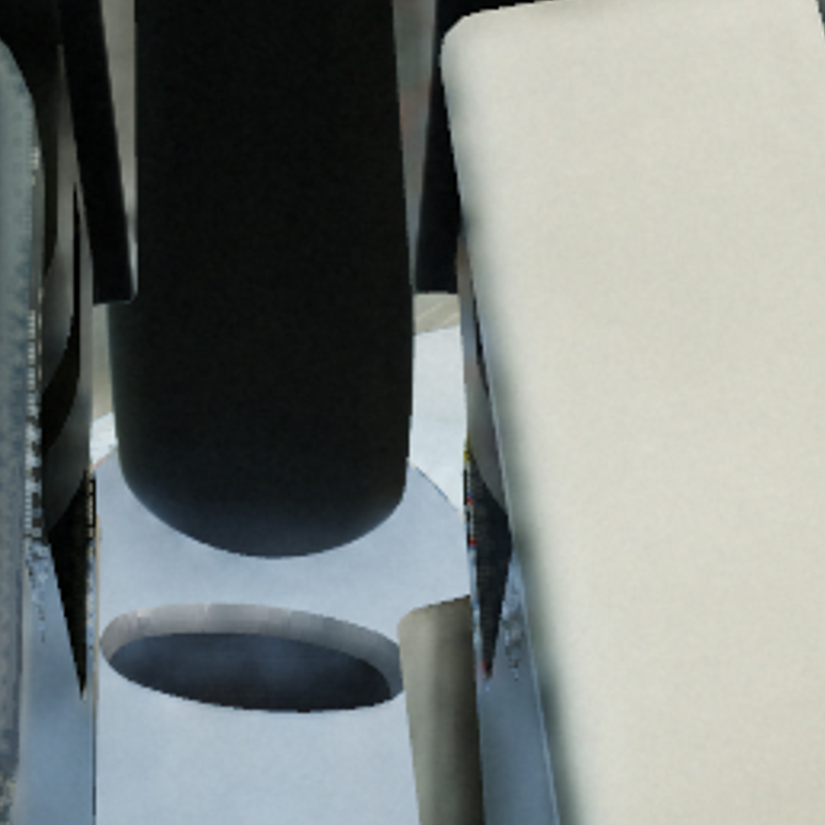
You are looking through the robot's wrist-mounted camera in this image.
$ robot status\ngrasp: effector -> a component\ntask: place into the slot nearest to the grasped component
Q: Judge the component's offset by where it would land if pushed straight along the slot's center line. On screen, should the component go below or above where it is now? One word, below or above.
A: below
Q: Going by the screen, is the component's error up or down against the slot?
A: The error is up on the screen.
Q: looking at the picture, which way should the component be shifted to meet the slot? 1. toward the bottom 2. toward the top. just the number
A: 1
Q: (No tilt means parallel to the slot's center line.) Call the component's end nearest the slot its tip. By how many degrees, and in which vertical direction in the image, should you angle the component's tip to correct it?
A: 20° up
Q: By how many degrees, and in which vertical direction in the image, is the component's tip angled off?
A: 20° down
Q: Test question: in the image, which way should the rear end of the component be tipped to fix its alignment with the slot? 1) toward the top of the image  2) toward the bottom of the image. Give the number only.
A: 2
